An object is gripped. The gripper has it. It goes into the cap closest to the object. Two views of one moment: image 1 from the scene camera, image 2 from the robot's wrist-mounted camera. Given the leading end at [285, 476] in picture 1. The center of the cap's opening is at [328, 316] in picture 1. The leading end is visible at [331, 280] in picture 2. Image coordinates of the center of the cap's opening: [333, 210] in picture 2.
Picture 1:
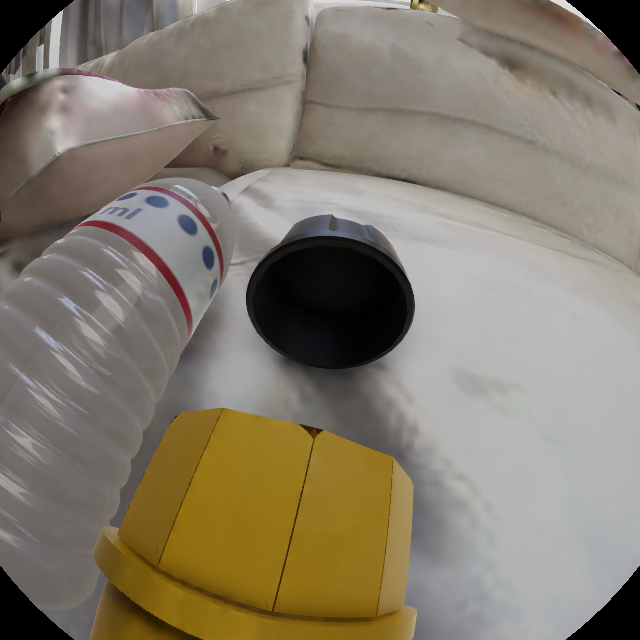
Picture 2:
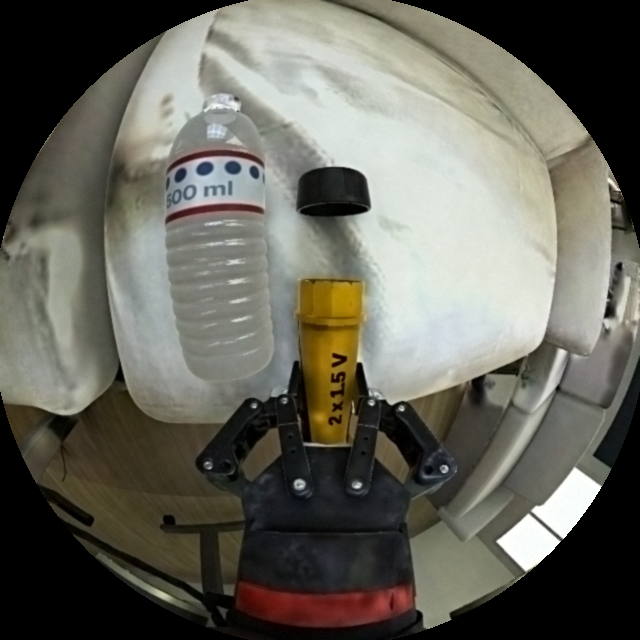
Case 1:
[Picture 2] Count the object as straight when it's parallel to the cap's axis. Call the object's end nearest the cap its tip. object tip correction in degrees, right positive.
-4
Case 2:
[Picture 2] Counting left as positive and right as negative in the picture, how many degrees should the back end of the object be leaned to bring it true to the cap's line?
-4°
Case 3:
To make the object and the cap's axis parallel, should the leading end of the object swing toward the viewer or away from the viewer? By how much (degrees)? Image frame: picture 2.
Toward, 4°
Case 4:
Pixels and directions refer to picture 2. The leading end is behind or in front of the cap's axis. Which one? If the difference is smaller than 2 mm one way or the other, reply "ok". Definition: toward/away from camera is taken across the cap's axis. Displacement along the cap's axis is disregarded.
In front
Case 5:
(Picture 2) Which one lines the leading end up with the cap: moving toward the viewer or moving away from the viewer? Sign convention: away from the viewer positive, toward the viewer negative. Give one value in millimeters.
4
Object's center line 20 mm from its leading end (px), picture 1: [257, 577]
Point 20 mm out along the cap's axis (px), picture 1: [323, 368]
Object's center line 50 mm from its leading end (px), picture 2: [328, 349]
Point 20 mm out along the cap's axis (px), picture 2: [334, 238]
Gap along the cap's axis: 49 mm
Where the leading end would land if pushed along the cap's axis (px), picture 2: [328, 209]
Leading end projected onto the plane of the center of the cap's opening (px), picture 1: [313, 308]
